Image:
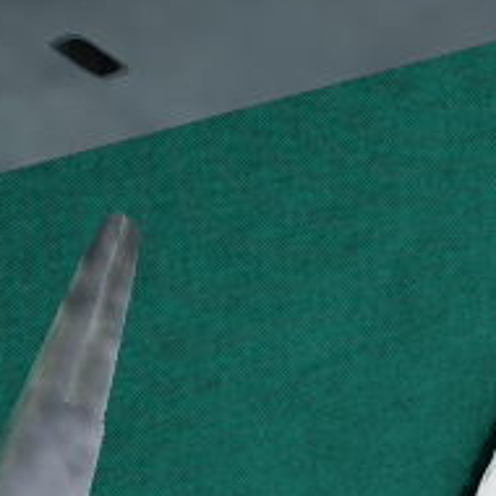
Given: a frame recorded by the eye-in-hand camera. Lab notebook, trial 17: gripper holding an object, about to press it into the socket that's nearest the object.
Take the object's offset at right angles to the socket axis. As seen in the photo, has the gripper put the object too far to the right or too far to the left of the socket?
It has put it too far to the right.

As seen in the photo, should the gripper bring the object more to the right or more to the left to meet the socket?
It should bring it more to the left.

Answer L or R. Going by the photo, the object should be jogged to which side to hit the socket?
L

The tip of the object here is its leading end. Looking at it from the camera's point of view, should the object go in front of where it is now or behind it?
behind

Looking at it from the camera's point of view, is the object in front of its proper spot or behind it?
front

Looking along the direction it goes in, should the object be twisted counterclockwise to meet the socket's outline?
No.

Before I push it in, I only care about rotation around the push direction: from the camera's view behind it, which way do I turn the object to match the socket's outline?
Clockwise

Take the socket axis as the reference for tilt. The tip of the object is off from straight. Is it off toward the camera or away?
away

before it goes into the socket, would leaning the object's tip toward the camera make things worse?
no
